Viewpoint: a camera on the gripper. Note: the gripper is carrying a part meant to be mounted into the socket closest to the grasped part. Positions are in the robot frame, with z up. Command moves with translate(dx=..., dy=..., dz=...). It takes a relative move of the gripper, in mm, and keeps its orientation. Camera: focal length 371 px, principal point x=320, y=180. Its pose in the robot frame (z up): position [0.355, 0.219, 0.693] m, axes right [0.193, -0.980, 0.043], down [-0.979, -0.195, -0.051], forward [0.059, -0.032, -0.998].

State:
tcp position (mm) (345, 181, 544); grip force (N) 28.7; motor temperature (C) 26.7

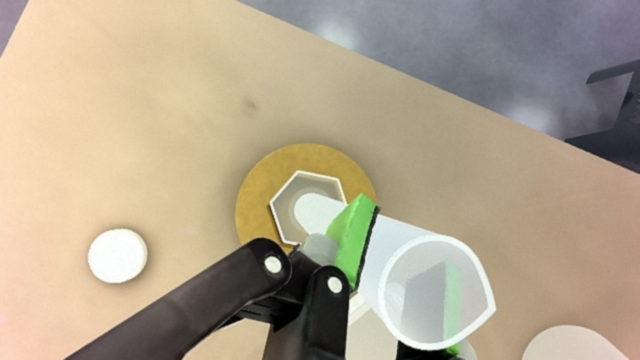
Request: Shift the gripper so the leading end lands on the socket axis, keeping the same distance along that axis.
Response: translate(dx=-5, dy=2, dz=0)
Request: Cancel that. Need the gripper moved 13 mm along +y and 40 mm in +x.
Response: translate(dx=40, dy=13, dz=0)
